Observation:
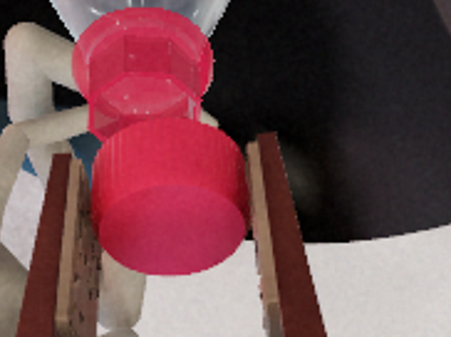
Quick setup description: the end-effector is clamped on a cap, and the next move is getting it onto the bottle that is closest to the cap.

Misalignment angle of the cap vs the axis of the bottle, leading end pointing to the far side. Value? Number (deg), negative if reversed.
-1

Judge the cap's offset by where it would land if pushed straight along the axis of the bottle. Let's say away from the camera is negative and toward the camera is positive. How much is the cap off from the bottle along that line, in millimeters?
-3.2 mm
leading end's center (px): [168, 172]
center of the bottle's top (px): [144, 115]
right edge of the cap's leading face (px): [245, 169]
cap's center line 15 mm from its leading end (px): [172, 229]
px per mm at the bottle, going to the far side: 3.6
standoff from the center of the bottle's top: 14.0 mm
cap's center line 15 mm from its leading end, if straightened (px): [172, 228]
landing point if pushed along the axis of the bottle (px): [166, 126]
